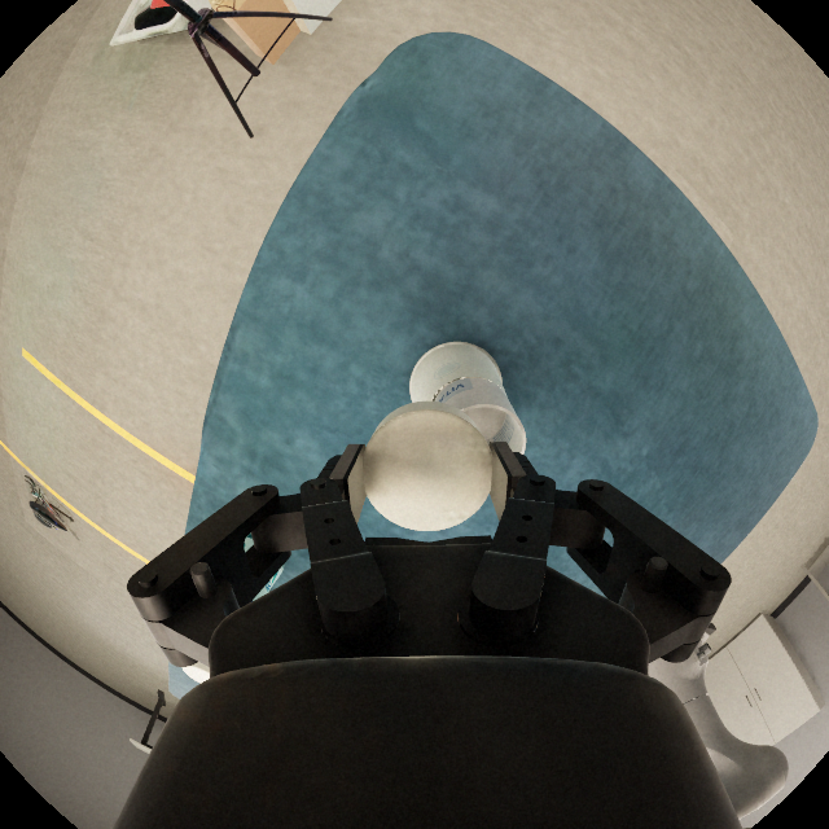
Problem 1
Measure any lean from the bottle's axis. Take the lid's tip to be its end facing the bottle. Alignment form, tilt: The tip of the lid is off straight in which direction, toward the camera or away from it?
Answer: The tip is off straight by 9° away from the camera.
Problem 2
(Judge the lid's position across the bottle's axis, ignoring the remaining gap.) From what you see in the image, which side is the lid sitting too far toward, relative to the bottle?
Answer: The left
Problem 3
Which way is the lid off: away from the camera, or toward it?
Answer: toward
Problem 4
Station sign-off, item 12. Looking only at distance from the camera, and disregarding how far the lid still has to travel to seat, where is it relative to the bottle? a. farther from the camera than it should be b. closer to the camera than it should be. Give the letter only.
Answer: b
